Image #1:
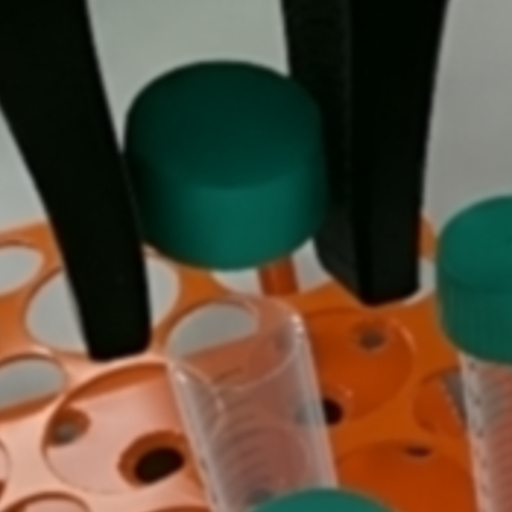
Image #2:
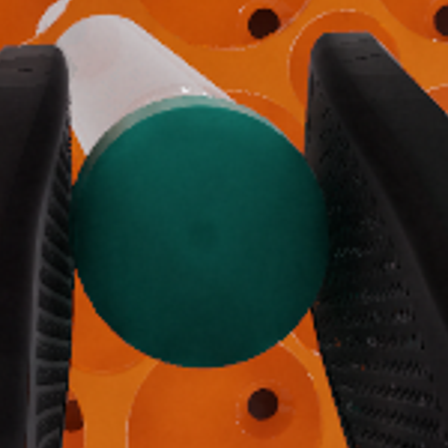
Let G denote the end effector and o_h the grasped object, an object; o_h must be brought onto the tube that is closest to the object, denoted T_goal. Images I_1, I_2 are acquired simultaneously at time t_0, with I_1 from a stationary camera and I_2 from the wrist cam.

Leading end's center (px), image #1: (226, 198)
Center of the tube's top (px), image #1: (235, 341)
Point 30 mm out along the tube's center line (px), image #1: (180, 129)
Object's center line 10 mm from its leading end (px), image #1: (224, 129)
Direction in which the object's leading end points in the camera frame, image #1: [-0.12, 0.66, 0.74]
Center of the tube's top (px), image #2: (183, 165)
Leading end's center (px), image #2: (194, 222)
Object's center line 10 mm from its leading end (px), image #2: (201, 234)
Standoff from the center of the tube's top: 20.2 mm
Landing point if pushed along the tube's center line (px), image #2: (155, 166)
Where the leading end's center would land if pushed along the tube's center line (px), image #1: (259, 334)
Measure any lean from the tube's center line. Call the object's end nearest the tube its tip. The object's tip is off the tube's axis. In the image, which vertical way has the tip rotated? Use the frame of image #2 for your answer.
Down
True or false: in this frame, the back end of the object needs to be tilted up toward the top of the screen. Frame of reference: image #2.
False
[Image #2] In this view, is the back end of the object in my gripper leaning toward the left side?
Yes
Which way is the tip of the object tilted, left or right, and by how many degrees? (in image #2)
Right, 8 degrees
